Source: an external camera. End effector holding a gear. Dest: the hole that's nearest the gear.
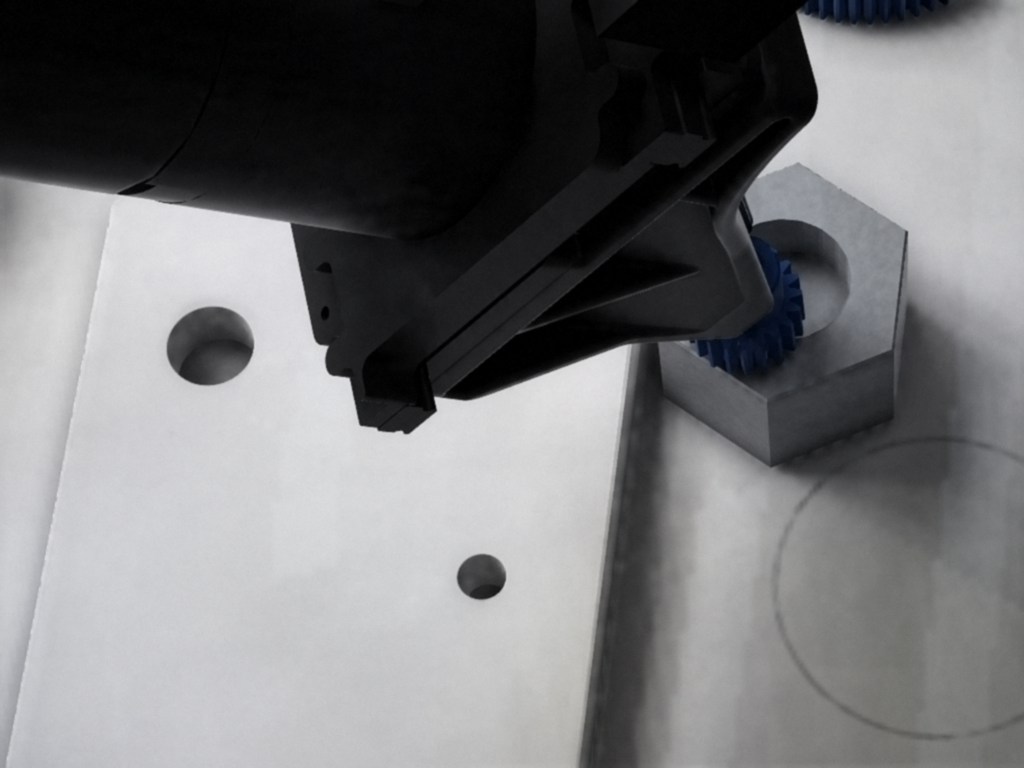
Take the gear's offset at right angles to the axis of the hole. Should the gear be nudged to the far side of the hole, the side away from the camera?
Yes

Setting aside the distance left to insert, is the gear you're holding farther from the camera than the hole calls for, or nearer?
Nearer

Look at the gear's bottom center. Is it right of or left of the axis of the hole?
Left

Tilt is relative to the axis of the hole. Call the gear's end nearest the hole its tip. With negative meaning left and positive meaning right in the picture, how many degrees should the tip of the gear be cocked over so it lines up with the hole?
-2°

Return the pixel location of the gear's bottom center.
(745, 321)

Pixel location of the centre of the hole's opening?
(782, 279)

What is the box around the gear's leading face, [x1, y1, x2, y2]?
[686, 268, 805, 375]

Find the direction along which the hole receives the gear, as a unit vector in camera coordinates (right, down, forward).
[0.08, 0.44, 0.89]

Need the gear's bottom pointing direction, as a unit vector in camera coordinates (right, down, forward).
[0.11, 0.42, 0.90]

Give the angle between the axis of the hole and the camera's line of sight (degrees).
28°

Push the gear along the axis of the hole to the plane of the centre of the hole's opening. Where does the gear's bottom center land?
(745, 326)

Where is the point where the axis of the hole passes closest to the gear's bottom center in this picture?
(782, 274)
